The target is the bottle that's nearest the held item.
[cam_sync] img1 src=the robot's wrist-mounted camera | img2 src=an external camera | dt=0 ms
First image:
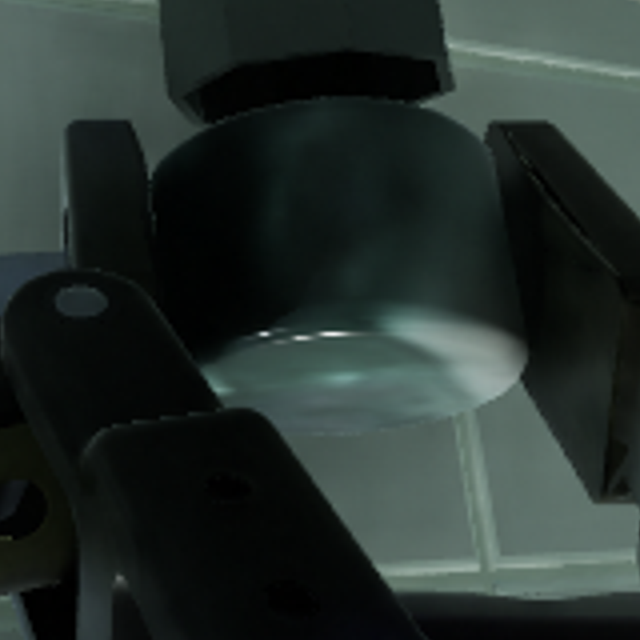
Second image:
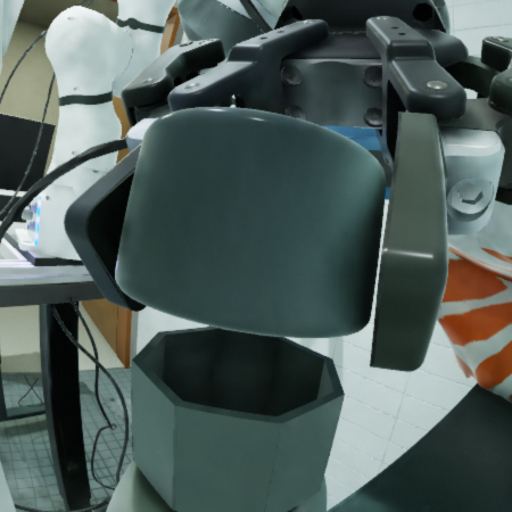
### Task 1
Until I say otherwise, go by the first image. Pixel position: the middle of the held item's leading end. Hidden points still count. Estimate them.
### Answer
[314, 167]
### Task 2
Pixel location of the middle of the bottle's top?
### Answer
[314, 93]
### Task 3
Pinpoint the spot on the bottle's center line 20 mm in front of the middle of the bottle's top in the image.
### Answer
[340, 281]
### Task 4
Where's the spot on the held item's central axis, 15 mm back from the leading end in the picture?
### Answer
[332, 306]
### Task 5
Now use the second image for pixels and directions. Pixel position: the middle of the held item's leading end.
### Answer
[241, 312]
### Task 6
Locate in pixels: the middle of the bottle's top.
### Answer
[241, 363]
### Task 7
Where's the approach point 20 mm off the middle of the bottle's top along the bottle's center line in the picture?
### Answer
[260, 232]
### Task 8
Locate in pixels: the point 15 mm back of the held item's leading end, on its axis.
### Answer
[258, 210]
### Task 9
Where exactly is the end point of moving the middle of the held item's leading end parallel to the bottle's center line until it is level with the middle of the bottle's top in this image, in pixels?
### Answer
[235, 361]
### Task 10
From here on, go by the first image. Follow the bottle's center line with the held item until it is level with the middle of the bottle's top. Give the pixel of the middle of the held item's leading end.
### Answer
[304, 94]
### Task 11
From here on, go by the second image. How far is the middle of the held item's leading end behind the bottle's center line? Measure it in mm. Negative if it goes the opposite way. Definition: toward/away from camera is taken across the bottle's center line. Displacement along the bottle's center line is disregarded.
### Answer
0
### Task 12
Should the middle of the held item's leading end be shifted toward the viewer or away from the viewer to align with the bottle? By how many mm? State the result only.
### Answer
0 mm
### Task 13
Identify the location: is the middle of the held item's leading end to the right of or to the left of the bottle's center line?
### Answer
left
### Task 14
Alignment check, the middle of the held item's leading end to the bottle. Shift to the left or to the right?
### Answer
right
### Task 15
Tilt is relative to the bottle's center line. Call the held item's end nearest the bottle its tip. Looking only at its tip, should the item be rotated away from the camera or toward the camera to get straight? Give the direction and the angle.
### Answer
Away from the camera, 10°
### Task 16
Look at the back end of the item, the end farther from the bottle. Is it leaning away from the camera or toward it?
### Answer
Away
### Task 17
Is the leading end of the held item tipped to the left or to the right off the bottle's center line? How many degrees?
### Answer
1° left
